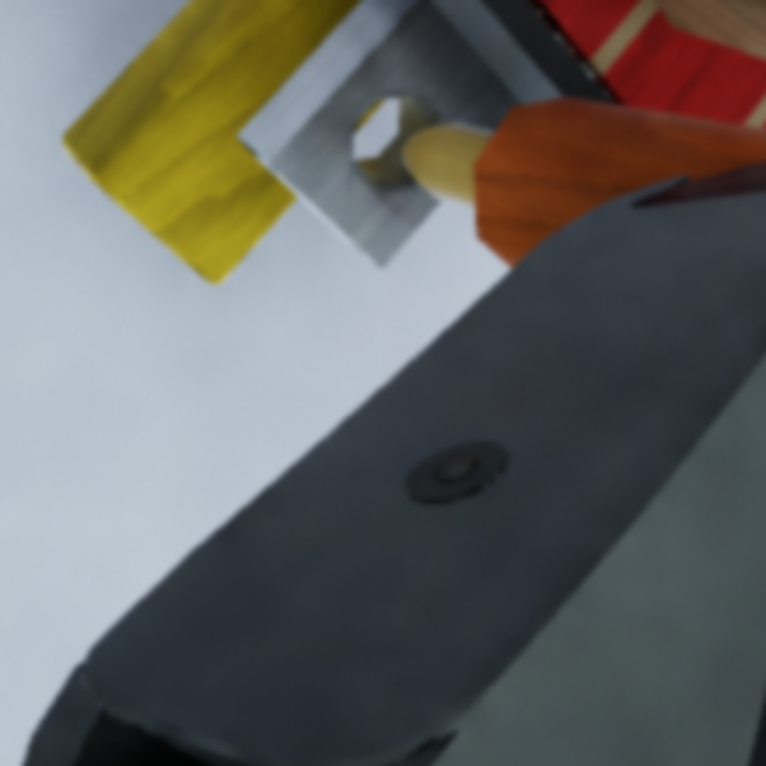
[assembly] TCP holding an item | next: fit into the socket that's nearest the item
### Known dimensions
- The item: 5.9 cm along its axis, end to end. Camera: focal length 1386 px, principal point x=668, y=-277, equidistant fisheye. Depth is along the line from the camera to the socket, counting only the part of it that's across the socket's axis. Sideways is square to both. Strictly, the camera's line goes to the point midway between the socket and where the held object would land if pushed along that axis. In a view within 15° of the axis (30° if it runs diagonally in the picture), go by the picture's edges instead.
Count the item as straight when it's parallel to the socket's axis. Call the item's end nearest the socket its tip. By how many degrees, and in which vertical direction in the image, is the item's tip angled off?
10° down
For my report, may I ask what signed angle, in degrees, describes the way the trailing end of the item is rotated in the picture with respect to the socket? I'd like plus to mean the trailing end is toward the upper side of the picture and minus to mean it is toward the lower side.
+10°
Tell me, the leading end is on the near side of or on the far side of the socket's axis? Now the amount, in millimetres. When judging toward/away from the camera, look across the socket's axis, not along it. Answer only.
0 mm
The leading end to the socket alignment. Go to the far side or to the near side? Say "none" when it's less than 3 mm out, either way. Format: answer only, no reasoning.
none
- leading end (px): x=417, y=152
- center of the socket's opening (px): x=396, y=142
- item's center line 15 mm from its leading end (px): x=534, y=183
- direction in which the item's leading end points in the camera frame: [-0.72, 0.08, 0.69]
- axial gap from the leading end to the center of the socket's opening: 3 mm
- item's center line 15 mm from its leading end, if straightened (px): x=519, y=214
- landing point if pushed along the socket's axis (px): x=398, y=140
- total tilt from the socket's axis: 10°
